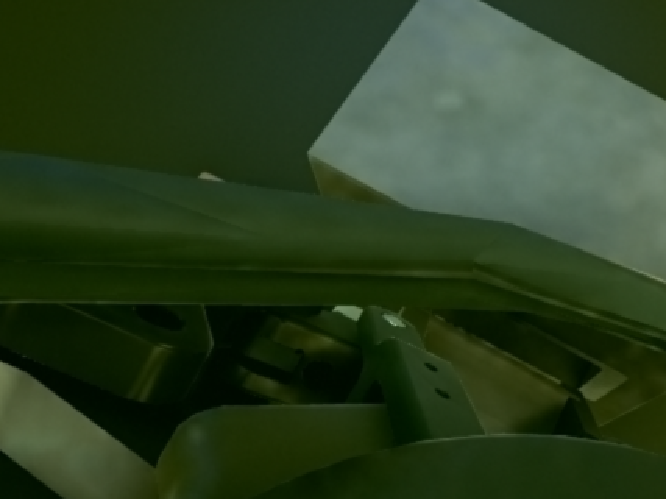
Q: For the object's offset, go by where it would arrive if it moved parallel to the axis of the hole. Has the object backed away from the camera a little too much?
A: No

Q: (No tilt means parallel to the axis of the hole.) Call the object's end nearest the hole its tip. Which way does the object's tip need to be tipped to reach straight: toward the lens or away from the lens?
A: Toward the lens, by 4°.

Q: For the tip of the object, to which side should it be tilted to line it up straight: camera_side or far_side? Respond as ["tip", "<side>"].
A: ["tip", "camera_side"]

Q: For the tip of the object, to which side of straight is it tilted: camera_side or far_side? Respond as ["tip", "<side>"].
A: ["tip", "far_side"]
